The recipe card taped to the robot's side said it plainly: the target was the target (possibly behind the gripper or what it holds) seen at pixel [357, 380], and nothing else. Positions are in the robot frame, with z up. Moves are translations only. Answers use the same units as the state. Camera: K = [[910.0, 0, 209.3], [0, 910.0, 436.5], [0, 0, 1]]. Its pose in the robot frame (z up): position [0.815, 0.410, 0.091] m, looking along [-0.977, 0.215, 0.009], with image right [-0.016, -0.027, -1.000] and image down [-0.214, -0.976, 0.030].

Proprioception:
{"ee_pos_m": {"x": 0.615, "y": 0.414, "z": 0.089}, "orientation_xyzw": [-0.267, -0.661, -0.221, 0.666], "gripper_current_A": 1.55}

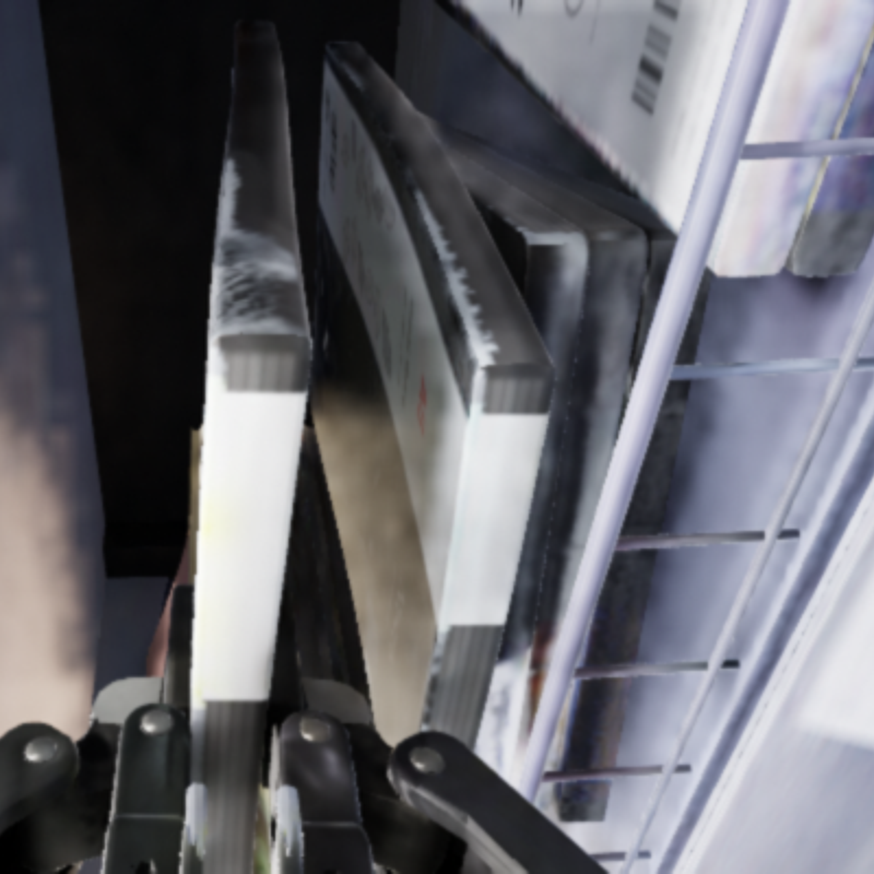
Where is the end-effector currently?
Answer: {"x": 0.615, "y": 0.414, "z": 0.089}

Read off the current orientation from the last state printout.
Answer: [-0.267, -0.661, -0.221, 0.666]
